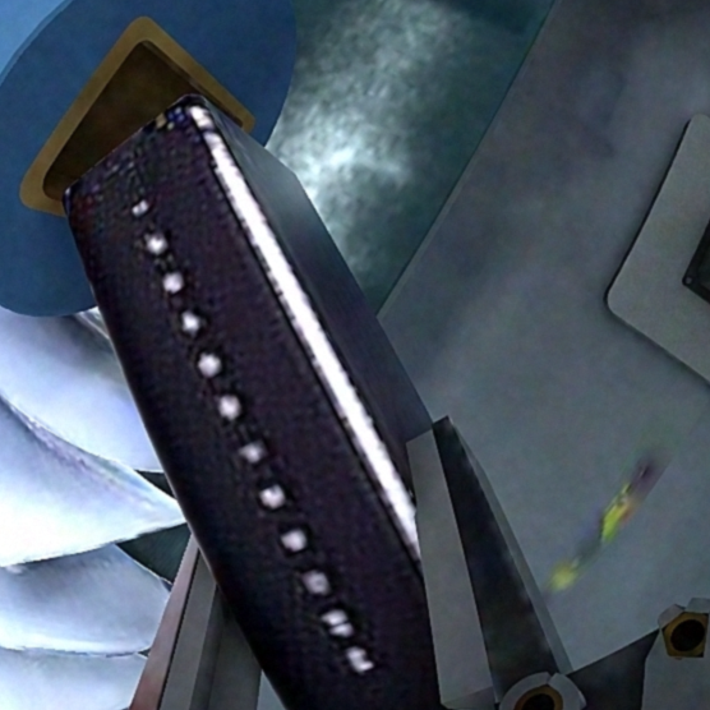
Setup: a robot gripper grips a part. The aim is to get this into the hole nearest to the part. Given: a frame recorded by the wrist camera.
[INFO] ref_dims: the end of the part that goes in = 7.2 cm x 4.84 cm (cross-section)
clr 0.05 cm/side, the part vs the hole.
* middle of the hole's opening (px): (155, 152)
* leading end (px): (188, 182)
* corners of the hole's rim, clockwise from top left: (143, 34), (245, 124), (166, 233), (33, 193)
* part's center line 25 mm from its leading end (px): (221, 251)
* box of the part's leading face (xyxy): [52, 85, 294, 244]
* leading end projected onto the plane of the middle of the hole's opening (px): (158, 157)
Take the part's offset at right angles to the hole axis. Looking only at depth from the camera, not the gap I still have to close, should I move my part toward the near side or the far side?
Toward the near side.
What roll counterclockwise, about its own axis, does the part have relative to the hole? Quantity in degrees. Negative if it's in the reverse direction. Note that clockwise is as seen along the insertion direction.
+1.1
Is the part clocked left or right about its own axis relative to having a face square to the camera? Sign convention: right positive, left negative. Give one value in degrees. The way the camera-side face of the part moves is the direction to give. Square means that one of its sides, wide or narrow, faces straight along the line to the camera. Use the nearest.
-20.1
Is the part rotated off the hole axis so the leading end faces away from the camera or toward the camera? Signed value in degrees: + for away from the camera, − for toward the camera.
+3.5
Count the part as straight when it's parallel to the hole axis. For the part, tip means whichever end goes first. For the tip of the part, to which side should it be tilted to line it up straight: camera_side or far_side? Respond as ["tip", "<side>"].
["tip", "camera_side"]
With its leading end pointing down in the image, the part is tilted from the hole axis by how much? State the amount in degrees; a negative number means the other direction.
-22.0
